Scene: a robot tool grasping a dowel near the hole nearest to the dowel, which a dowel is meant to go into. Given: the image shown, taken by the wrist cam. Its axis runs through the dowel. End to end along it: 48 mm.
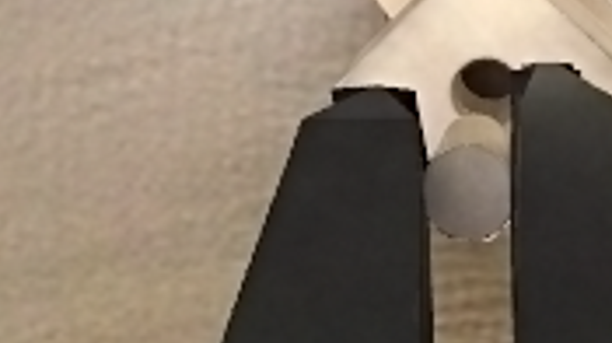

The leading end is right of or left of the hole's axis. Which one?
Left
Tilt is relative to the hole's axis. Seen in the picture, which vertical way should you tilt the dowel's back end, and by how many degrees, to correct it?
Down, 9°
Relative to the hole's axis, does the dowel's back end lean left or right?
Right
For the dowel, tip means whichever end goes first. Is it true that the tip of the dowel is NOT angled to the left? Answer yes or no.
no
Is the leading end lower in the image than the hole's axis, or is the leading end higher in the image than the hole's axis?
Lower
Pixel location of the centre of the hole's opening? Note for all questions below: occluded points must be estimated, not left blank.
(486,93)
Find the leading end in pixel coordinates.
(475,150)
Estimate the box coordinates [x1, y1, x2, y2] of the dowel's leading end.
[439, 113, 510, 186]
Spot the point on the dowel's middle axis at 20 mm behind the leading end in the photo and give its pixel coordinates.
(472,165)
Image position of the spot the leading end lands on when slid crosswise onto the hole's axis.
(485,101)
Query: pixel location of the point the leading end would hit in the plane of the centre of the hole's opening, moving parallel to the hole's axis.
(476,141)
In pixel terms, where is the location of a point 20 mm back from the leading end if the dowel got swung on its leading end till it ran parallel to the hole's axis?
(468,192)
